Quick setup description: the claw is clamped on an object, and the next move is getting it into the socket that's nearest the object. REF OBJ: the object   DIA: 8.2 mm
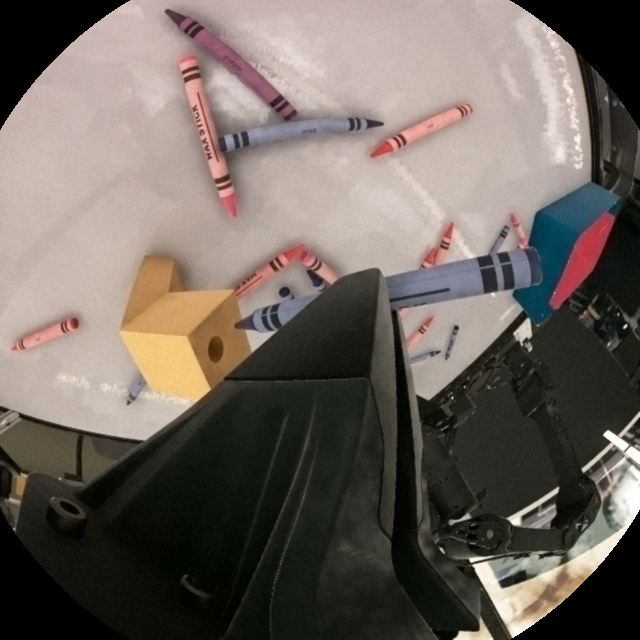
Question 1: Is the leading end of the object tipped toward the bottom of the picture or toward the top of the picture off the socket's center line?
Down
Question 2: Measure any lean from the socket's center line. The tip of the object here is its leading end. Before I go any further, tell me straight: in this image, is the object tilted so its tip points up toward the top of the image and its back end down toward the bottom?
No
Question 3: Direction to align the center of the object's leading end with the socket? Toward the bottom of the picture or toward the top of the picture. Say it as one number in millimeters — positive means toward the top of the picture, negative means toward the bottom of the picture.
-9
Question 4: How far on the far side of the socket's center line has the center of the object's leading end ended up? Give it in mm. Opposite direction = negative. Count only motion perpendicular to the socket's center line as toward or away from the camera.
2
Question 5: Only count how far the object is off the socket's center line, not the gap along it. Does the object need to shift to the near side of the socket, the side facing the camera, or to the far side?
near
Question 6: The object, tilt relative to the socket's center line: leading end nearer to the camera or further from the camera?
Further
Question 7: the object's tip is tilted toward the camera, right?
no
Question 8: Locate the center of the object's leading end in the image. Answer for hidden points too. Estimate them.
(236, 326)
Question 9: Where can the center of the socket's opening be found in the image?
(216, 349)
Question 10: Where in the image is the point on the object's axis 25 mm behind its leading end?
(286, 315)
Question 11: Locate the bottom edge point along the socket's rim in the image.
(215, 363)
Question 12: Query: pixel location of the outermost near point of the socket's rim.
(207, 349)
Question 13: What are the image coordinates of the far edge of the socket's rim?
(223, 349)
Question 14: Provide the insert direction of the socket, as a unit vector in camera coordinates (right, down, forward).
[-0.98, -0.02, 0.22]
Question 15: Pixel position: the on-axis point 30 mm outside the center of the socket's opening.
(291, 355)
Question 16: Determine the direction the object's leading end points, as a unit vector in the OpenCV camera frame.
[-0.82, 0.15, 0.55]
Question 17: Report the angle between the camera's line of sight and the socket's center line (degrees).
55
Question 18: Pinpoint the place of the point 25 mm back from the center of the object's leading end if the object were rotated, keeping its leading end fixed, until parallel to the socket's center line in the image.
(300, 328)
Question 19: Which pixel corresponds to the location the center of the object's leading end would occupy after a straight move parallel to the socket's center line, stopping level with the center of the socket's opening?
(220, 325)
